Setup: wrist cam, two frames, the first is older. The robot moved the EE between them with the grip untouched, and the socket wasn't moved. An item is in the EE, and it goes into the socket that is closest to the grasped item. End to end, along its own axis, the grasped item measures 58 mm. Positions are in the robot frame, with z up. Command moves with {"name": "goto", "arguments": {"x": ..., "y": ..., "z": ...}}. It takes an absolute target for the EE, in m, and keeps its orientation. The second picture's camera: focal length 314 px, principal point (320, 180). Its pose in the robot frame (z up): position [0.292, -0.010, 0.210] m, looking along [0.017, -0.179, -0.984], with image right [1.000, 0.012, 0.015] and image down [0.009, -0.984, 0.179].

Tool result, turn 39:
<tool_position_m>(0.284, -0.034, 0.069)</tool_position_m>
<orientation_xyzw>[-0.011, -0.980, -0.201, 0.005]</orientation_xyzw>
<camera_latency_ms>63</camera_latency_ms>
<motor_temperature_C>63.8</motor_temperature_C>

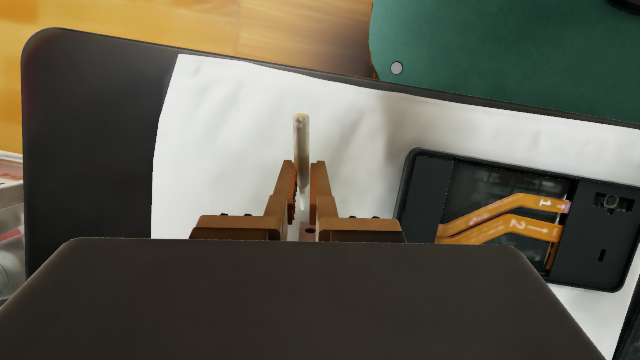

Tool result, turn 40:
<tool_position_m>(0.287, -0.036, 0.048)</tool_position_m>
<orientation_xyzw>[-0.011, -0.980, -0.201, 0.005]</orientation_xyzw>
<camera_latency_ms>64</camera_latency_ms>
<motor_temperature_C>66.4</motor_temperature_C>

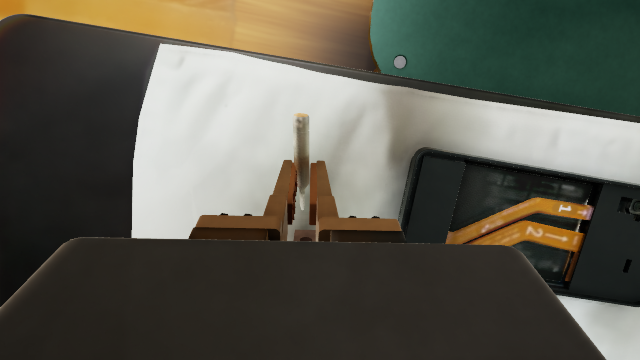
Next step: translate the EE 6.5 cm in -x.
{"name": "goto", "arguments": {"x": 0.222, "y": -0.036, "z": 0.048}}
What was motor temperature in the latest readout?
66.4 C
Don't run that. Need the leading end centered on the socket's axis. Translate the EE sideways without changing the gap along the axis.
{"name": "goto", "arguments": {"x": 0.289, "y": -0.036, "z": 0.048}}
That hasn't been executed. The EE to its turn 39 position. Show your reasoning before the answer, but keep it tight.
Now at (0.287, -0.036, 0.048)
Move by (-0.003, 0.002, 0.021)
x: 0.287 - 0.003 = 0.284
y: -0.036 + 0.002 = -0.034
z: 0.048 + 0.021 = 0.069
Final answer: {"name": "goto", "arguments": {"x": 0.284, "y": -0.034, "z": 0.069}}
